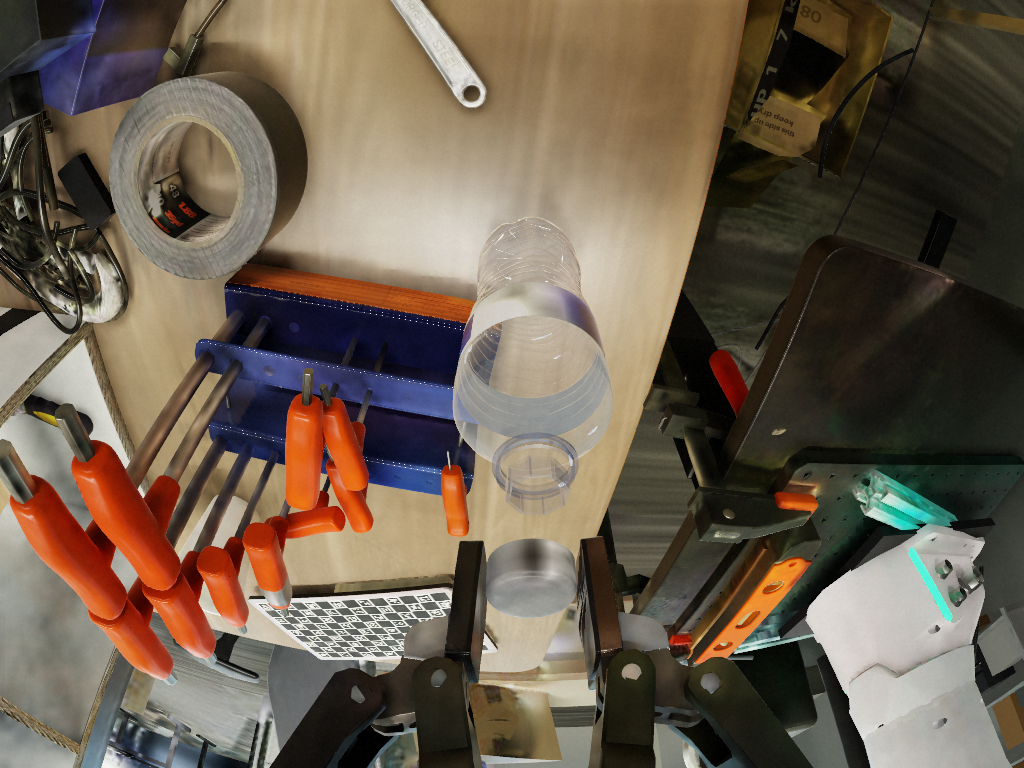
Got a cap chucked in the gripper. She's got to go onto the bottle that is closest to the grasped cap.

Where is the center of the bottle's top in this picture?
(537, 495)

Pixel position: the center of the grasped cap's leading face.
(531, 565)

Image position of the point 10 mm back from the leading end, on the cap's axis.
(531, 593)

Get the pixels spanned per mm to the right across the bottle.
3.0

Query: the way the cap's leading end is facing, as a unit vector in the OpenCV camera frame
[0.01, -0.58, 0.82]

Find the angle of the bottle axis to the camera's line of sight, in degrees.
49

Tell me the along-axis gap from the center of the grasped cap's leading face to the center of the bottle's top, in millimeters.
25.9

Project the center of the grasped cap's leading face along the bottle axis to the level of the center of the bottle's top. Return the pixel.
(528, 500)

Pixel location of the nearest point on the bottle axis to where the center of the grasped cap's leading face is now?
(541, 561)

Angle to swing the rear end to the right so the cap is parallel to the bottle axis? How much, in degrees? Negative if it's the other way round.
+1

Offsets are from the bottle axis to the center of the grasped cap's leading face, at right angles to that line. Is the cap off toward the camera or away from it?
away

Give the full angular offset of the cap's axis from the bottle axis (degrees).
1
